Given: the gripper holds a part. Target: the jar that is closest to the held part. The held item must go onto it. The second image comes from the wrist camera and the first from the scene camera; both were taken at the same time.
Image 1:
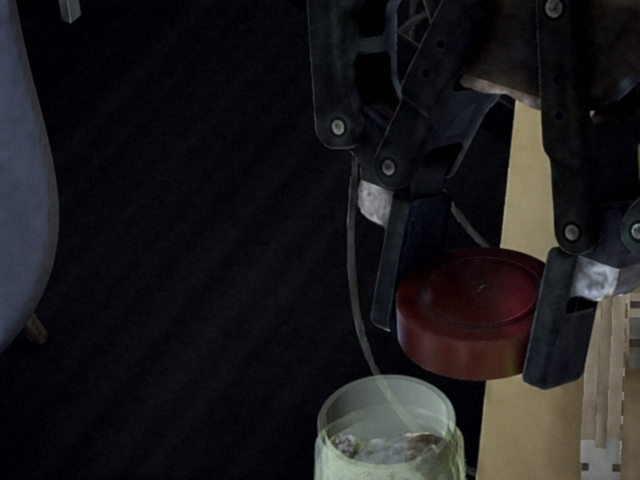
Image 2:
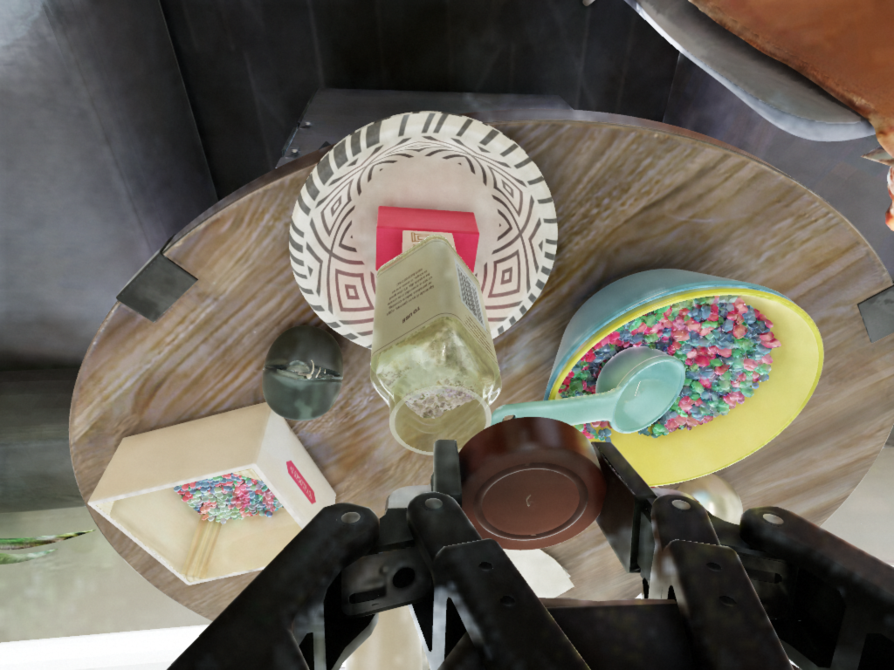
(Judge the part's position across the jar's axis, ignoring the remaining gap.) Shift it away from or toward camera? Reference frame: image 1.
Away
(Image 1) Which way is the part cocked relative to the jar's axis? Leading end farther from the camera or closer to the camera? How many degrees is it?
6 degrees closer
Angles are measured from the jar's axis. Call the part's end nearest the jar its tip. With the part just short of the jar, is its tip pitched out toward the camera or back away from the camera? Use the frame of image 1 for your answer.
Out toward the camera
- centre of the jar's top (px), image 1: (386, 421)
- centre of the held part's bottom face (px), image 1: (481, 330)
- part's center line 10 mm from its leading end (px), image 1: (480, 300)
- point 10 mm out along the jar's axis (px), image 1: (384, 394)
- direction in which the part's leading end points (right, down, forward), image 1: [0.05, 0.83, 0.55]
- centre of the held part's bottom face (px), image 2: (523, 471)
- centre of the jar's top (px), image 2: (440, 422)
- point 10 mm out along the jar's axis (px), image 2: (442, 443)
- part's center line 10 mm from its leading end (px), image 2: (529, 497)
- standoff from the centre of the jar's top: 34 mm
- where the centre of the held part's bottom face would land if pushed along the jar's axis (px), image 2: (506, 394)
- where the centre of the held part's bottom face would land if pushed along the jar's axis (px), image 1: (484, 423)
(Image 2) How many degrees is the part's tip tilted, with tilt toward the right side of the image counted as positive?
2°
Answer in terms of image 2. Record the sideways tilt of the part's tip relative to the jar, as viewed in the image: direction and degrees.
Right, 2°
